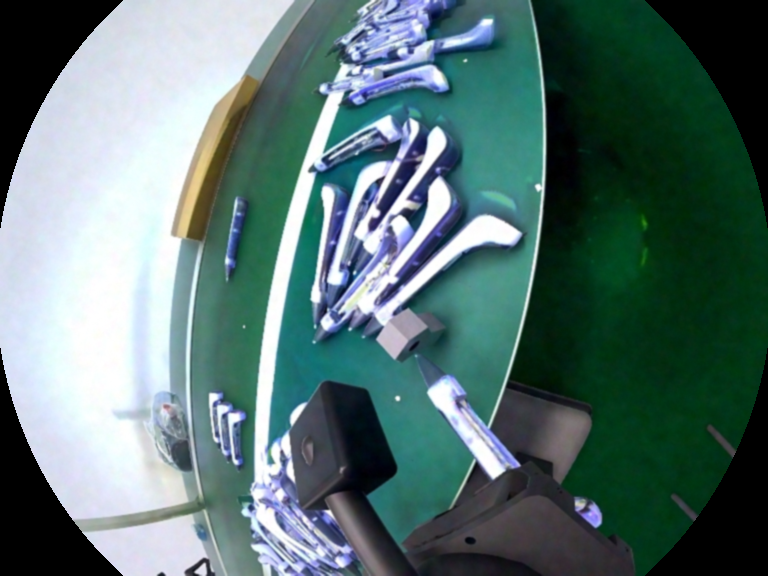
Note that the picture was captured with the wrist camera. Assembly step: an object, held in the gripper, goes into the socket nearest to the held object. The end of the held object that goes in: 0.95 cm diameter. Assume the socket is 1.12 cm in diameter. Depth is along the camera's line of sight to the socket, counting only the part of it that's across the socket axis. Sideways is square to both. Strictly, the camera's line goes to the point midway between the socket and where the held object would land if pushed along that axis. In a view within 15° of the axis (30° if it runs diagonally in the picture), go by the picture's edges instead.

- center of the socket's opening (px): [414, 346]
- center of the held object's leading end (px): [415, 351]
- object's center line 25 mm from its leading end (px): [434, 375]
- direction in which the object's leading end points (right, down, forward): [-0.50, -0.57, 0.65]
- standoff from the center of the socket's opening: 3.6 mm
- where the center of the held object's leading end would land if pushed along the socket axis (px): [412, 348]
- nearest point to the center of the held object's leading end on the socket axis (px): [417, 349]
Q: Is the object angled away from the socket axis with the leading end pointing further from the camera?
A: yes
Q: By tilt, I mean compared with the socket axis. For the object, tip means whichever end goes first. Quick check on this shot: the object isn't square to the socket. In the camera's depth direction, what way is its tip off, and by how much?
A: Away from the camera, 11.8°
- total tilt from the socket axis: 12.8°
